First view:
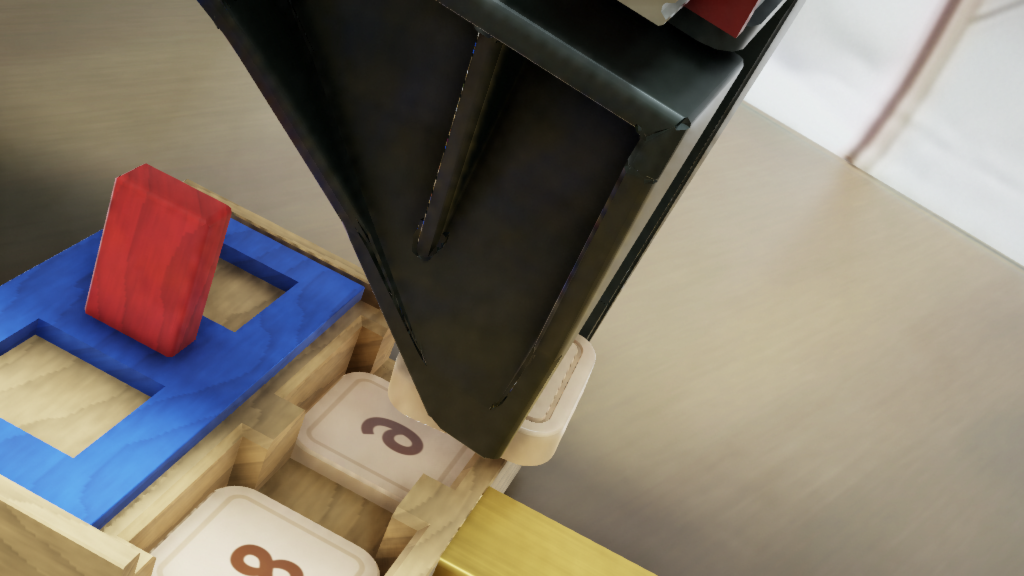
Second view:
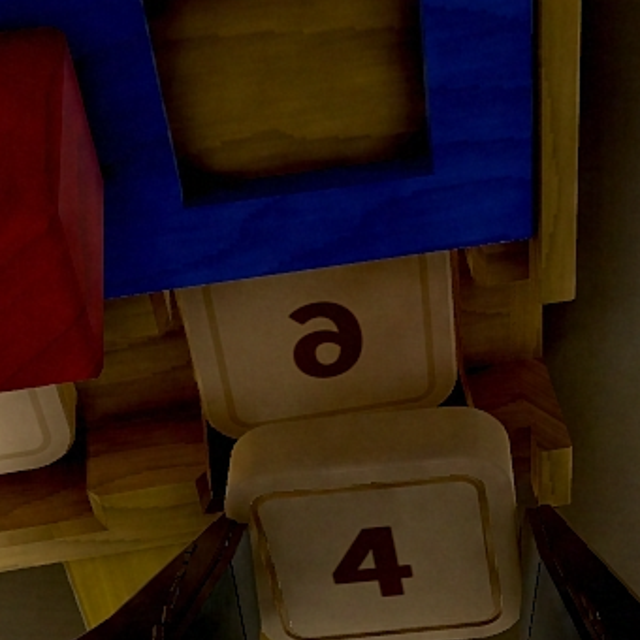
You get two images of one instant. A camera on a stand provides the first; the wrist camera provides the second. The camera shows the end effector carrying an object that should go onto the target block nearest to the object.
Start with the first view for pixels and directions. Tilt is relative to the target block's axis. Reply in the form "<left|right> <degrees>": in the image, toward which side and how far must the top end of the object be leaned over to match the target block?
right 4
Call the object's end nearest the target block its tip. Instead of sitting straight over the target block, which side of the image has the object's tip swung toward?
Right
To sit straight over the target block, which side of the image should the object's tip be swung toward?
Left
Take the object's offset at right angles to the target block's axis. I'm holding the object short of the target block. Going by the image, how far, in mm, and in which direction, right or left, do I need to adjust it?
11.8 mm, left
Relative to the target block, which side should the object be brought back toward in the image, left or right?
Left
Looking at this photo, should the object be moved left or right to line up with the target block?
It should be moved left.
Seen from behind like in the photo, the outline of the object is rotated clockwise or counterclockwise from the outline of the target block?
counterclockwise
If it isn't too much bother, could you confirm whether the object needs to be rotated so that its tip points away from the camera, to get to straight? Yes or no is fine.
No
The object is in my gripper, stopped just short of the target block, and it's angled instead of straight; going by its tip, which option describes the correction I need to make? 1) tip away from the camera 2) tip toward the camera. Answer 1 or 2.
2
